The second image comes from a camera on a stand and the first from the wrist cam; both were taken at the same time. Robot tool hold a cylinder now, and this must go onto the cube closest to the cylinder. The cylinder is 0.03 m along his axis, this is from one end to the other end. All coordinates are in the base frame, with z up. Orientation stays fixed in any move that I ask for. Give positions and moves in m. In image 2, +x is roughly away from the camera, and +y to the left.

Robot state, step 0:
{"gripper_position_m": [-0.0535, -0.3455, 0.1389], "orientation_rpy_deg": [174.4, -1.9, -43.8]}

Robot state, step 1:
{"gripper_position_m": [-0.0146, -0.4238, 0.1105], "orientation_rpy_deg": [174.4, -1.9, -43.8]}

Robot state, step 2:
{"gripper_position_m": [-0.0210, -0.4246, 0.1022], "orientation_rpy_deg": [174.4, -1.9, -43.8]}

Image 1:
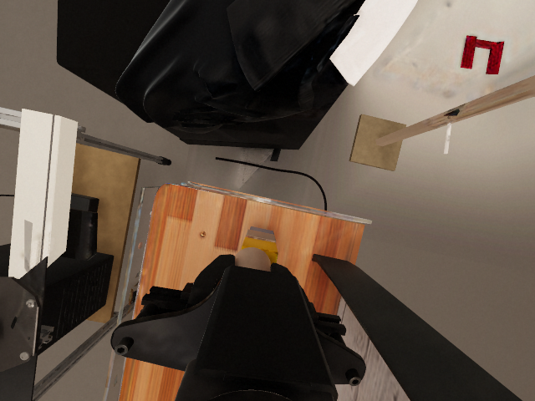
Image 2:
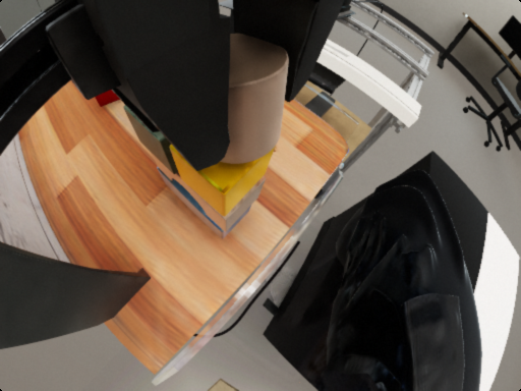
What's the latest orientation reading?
[174.4, -1.9, -43.8]
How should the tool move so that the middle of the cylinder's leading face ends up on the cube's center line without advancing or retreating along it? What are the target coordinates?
[-0.0226, -0.4193, 0.1022]
